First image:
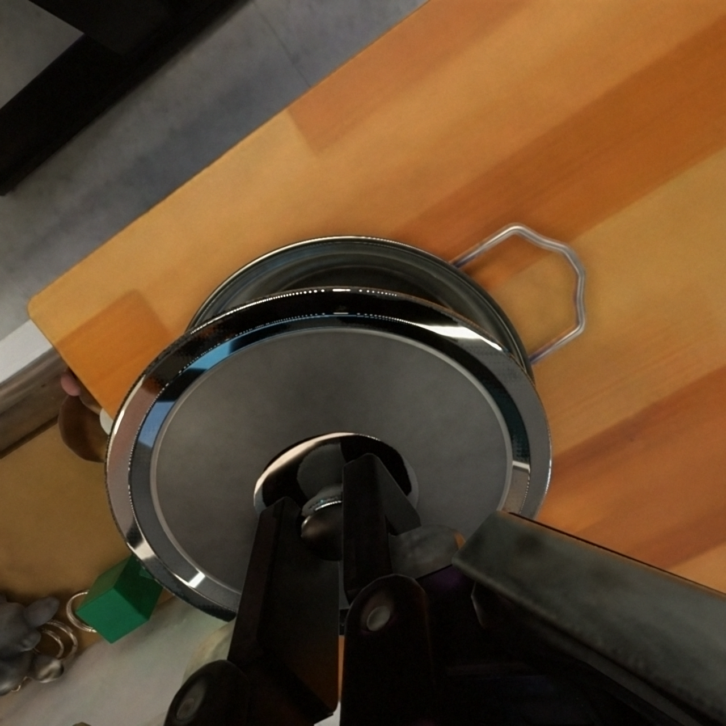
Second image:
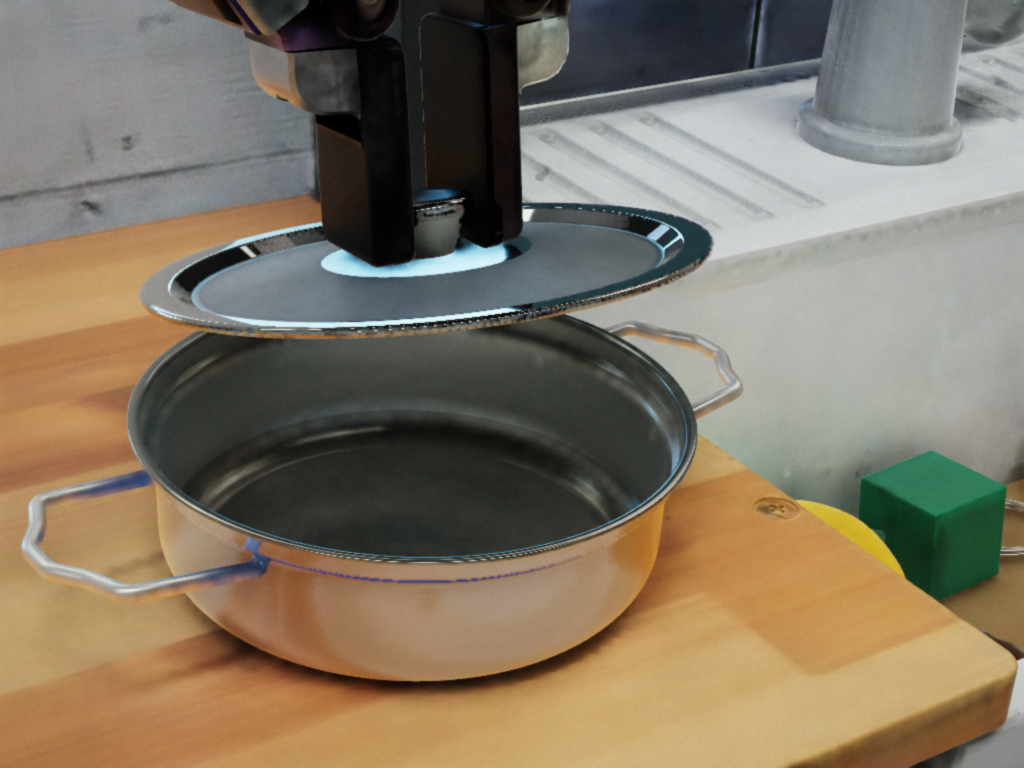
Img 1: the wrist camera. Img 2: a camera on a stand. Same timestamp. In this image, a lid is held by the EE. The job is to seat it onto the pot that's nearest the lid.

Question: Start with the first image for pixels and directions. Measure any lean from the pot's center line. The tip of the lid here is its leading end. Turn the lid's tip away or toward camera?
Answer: away
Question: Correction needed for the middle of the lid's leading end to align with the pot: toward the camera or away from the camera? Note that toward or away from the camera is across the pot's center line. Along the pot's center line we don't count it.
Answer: toward
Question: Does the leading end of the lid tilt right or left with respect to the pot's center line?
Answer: left
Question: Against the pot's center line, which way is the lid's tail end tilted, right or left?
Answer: right
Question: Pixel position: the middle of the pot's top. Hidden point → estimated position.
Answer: x=349, y=425
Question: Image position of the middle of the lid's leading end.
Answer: x=337, y=488
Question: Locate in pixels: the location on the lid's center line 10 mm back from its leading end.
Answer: x=339, y=520
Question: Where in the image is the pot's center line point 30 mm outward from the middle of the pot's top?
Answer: x=339, y=480
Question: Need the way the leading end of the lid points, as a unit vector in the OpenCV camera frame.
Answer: [-0.09, -0.47, 0.88]
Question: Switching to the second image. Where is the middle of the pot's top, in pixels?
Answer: x=414, y=406
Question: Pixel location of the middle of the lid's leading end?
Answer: x=428, y=274
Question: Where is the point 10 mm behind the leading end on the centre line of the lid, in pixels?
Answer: x=422, y=217
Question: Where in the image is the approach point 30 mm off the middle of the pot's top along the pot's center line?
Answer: x=420, y=250
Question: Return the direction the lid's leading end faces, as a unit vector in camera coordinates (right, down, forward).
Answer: [0.08, 0.96, 0.27]
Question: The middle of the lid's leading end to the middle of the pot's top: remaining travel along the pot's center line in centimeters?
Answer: 2.3 cm
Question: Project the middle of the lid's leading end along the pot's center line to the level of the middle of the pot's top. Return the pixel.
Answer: x=423, y=392
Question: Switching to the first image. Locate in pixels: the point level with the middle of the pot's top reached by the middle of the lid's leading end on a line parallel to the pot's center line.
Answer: x=345, y=445
